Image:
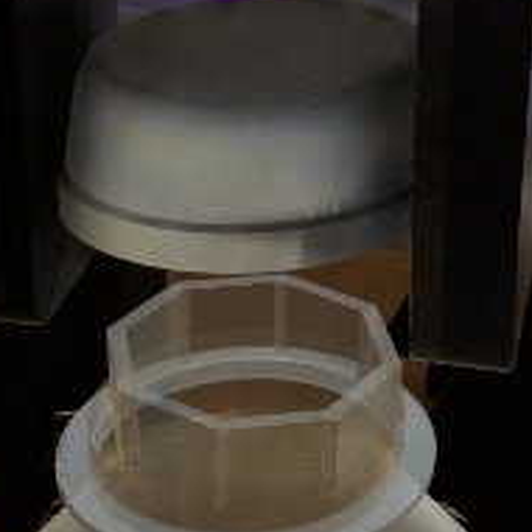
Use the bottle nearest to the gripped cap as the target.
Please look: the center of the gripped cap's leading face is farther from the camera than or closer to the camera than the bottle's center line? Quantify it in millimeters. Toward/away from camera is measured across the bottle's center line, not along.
closer, 0.6 mm
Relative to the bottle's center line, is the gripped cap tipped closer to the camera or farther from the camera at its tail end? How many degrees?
farther, 4 degrees
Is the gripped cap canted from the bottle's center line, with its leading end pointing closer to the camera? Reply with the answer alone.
yes
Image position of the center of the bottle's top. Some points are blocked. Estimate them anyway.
(252, 344)
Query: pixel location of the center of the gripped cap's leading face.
(254, 196)
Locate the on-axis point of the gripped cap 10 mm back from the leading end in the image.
(252, 69)
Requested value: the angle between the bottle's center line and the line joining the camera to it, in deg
57 degrees
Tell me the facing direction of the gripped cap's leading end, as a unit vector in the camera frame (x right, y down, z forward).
[0.00, 0.86, 0.52]
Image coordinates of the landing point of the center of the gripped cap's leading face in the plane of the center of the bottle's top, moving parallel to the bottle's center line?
(254, 348)
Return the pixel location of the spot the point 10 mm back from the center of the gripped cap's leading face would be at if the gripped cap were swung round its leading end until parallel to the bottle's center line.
(254, 73)
